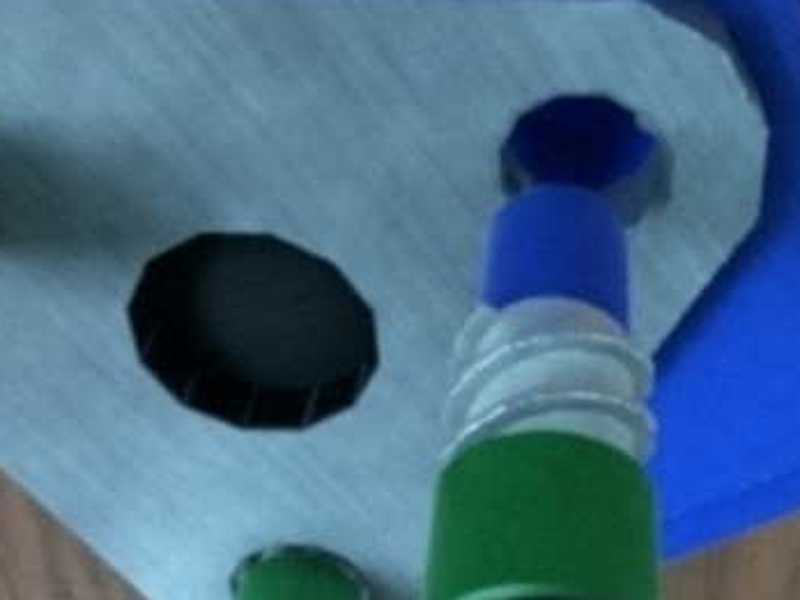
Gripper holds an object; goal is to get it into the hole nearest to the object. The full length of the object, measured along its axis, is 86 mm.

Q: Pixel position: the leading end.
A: [557, 228]
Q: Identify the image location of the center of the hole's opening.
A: [581, 174]
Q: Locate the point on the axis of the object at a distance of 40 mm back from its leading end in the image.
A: [545, 511]
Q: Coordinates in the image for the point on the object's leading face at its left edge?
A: [494, 226]
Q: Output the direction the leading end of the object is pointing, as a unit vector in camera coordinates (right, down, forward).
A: [0.01, -0.69, 0.73]
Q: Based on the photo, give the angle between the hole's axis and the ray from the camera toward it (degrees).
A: 28°
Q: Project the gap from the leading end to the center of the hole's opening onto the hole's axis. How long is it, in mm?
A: 17.9 mm
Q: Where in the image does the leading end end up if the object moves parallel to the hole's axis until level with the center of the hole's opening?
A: [561, 154]
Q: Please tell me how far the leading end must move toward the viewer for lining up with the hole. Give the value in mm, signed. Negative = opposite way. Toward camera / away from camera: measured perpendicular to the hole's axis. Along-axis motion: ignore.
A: -2.8
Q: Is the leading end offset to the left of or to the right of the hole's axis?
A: left
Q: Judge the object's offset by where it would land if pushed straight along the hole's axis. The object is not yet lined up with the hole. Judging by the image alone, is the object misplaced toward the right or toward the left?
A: Toward the left
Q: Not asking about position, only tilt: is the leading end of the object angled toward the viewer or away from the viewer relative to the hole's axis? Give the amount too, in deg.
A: toward, 8°
